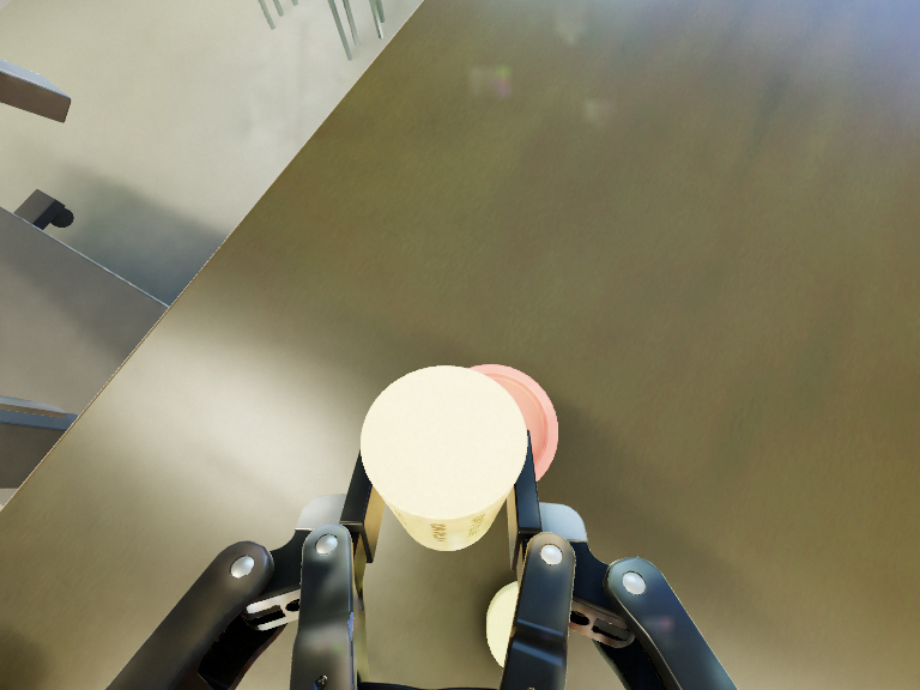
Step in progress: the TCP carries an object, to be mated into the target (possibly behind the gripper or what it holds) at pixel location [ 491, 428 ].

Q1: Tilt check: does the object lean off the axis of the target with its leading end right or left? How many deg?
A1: Left, 3 degrees
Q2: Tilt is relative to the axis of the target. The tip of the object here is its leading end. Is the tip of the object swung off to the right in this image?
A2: No.
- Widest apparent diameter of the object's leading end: 103 px
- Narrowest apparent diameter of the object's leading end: 100 px
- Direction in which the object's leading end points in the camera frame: [-0.01, 0.62, 0.79]
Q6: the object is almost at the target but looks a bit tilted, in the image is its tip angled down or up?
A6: its tip is angled down.
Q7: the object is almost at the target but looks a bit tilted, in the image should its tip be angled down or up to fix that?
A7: its tip should be angled up.
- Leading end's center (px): (447, 496)
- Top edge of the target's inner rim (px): (490, 373)
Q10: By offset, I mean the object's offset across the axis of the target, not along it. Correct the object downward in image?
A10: No
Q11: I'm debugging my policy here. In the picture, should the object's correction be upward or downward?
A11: Upward
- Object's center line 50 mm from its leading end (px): (444, 436)
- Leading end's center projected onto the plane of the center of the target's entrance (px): (449, 496)
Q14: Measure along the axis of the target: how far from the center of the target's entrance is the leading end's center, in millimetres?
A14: Hard to tell when looking along the axis: about 0 to 13 mm. A look from the side would help.
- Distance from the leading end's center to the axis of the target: 31 mm
